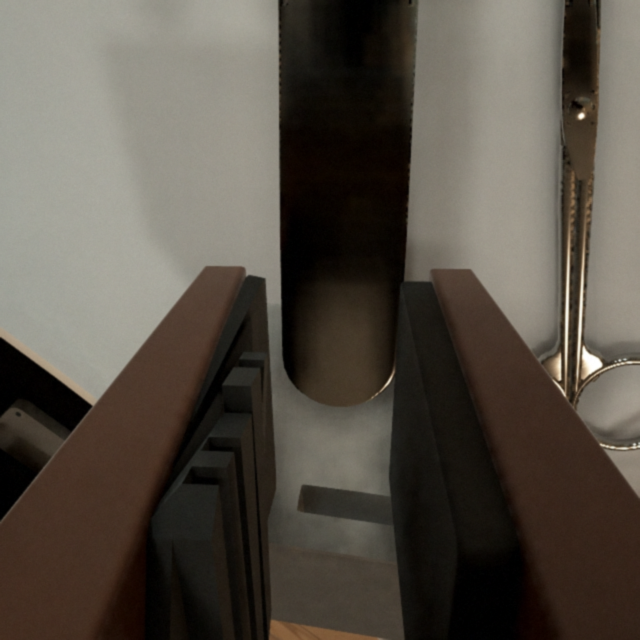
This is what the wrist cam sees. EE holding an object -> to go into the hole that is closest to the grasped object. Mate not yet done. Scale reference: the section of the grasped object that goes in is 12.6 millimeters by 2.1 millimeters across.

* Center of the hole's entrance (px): (356, 505)
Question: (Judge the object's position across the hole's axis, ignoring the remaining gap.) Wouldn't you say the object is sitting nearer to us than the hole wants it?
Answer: No
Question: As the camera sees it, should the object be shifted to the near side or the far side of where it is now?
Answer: the near side
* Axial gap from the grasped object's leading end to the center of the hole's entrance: 12 mm
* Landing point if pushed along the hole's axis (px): (339, 455)
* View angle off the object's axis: 57°
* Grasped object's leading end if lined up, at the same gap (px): (358, 455)
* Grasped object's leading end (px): (339, 401)
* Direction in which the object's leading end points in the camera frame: [0.00, 0.90, 0.43]
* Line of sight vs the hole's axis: 24°
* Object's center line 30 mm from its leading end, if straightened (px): (340, 183)
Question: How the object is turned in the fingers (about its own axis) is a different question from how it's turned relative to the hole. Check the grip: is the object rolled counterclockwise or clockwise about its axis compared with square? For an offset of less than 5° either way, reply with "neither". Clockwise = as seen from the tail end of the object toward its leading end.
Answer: neither
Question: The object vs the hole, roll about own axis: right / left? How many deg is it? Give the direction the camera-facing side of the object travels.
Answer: Right, 6°
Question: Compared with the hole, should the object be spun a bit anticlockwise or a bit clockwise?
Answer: clockwise
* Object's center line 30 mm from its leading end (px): (345, 124)
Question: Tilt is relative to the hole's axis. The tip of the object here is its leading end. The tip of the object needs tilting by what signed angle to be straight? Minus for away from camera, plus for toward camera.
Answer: -24°
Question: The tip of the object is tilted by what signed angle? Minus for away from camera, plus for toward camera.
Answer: +24°
